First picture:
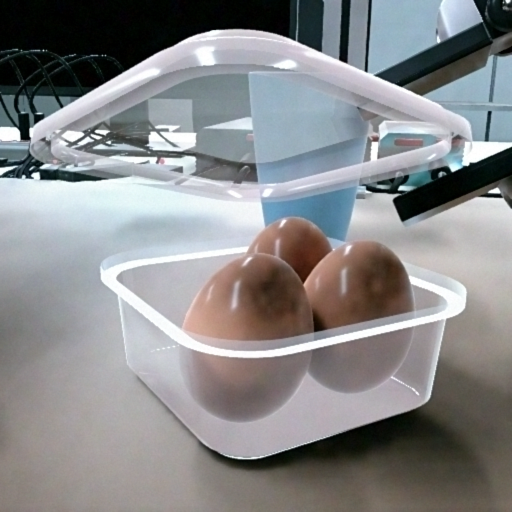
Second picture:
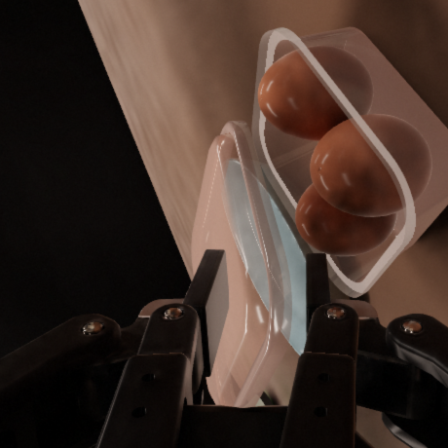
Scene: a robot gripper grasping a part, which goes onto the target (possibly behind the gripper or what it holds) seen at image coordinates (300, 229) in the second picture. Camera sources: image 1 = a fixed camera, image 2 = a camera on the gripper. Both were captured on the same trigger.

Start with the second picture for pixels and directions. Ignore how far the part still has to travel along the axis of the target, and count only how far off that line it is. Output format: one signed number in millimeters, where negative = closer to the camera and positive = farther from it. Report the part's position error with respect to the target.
4.3

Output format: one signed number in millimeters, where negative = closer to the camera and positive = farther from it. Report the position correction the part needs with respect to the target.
-4.3

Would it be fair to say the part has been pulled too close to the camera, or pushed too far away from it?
pushed

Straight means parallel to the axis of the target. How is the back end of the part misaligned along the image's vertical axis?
Tilted up

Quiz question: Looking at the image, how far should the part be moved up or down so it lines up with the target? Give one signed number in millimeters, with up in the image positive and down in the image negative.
+2.6 mm

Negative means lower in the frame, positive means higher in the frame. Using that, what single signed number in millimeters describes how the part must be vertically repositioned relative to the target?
+2.6 mm
